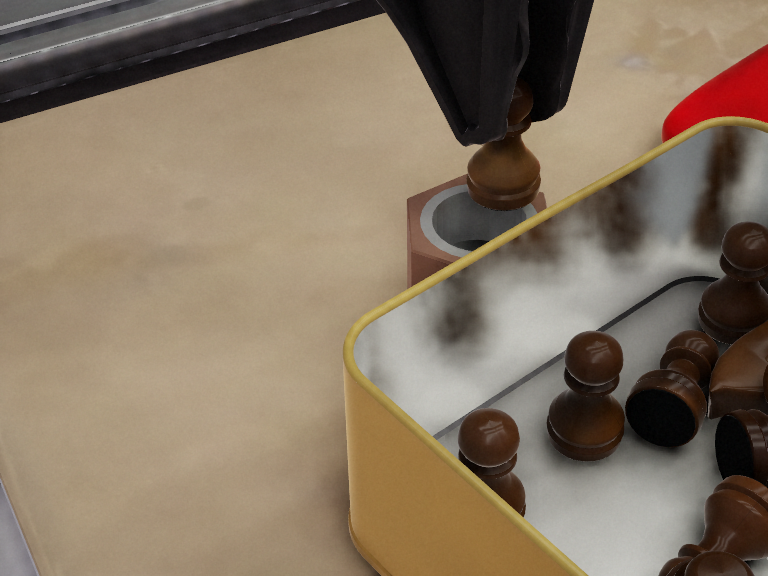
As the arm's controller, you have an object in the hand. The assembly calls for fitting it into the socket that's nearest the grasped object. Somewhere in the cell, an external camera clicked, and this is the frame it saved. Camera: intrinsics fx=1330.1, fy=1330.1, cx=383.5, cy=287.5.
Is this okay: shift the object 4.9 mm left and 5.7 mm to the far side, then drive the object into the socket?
No. That move goes the wrong way. Swing the object's upper end 3° to the near side, pivoting on its lower end. Shift the object 4.9 mm left and 5.7 mm to the near side. Then guide it straight in.

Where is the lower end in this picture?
[503, 191]

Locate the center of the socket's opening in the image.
[479, 220]

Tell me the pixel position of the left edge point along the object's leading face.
[467, 190]

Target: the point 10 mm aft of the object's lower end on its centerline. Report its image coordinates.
[503, 153]

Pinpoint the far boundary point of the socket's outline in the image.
[481, 190]

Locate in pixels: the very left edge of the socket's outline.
[431, 218]

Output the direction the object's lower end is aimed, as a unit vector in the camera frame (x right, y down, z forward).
[0.04, 0.77, 0.64]

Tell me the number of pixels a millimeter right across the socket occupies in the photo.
4.6

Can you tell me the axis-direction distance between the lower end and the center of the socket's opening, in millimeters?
3.8 mm

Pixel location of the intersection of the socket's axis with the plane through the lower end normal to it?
[480, 206]

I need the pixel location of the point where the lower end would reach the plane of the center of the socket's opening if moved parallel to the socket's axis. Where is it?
[502, 205]

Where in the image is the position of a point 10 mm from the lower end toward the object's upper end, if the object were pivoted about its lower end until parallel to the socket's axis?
[505, 155]
